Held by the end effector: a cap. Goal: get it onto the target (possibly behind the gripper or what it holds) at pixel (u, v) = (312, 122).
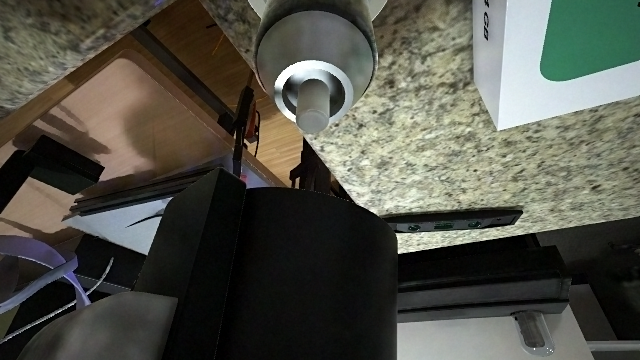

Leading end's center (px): (304, 235)
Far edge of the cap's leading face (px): (303, 263)
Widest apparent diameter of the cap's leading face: 186 px
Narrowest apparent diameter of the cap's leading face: 74 px
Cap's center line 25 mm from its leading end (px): (285, 334)
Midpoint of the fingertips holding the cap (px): (288, 229)
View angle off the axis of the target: 43°
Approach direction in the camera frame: [0.02, -0.81, 0.59]
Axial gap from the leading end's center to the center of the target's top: 40 mm
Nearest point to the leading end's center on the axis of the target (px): (306, 226)
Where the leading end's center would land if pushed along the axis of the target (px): (310, 135)
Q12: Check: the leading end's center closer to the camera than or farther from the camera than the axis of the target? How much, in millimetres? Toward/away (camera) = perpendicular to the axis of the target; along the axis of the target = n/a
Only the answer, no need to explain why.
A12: Farther, 6 mm
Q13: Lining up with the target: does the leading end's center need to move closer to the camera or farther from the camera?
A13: Closer
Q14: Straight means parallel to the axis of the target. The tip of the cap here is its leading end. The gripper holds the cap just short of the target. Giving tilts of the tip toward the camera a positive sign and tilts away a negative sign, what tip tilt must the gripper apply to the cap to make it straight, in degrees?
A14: -2°
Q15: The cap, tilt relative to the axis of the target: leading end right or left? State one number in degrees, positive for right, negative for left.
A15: 7
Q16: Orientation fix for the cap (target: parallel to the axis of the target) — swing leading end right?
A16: No
